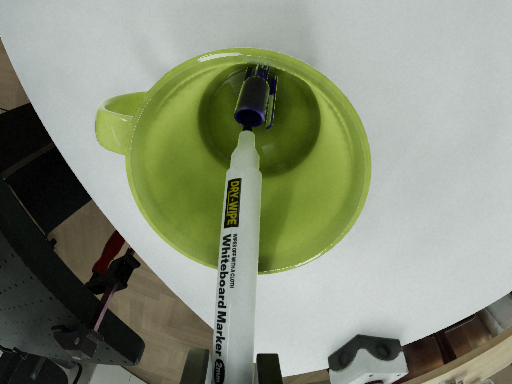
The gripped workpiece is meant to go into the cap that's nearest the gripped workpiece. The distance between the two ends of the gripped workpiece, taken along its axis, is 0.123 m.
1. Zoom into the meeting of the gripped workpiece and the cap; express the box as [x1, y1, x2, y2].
[200, 90, 300, 190]
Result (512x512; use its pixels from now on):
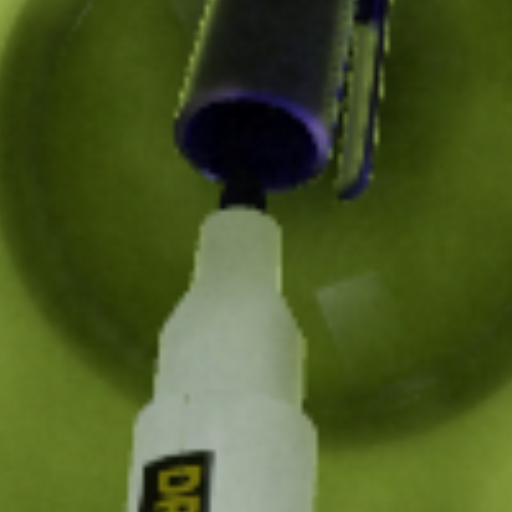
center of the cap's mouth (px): [250, 145]
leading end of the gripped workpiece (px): [245, 168]
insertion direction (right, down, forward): [0.15, -0.90, 0.42]
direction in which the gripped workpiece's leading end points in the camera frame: [0.04, -0.91, 0.42]
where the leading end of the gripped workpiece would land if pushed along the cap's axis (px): [253, 134]
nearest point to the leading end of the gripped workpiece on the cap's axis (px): [243, 179]
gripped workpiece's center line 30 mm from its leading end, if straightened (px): [186, 446]
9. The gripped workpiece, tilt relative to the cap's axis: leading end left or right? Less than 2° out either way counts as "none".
left
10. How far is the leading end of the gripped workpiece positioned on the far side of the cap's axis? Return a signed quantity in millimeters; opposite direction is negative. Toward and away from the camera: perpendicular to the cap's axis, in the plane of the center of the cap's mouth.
-1.7
